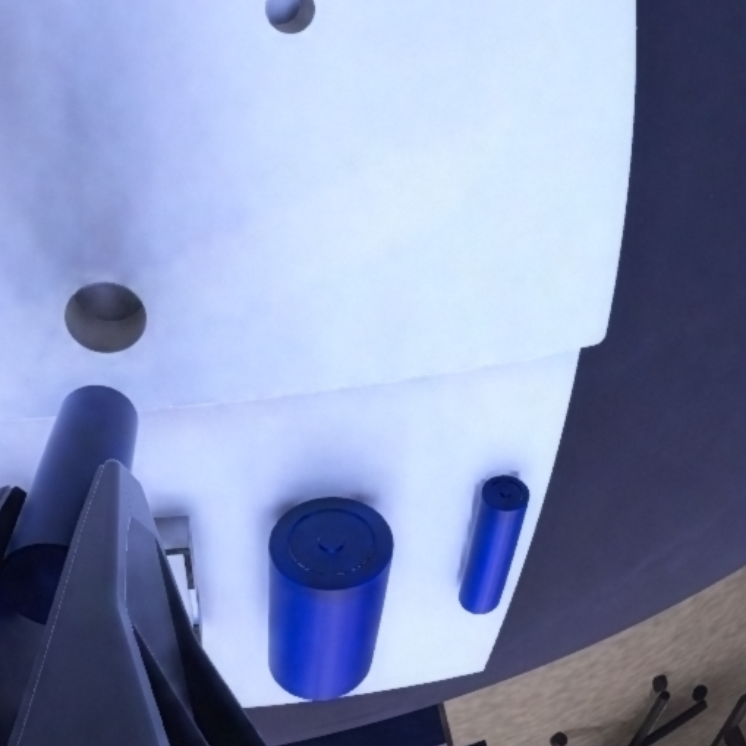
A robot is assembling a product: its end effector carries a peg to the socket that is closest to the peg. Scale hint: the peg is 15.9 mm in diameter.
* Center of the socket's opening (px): [105, 318]
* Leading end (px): [98, 420]
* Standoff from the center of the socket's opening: 19.6 mm
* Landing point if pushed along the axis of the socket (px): [105, 364]
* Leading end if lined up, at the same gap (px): [97, 371]
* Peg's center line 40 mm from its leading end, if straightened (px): [75, 579]

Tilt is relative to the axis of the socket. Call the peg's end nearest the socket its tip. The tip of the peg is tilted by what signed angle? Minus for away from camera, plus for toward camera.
-9°

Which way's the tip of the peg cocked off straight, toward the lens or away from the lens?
Away

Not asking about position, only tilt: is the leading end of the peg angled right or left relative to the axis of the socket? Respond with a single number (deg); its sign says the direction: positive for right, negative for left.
3

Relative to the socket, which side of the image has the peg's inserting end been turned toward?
Right

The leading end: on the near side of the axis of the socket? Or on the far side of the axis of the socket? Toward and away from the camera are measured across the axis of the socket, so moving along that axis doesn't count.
Far side
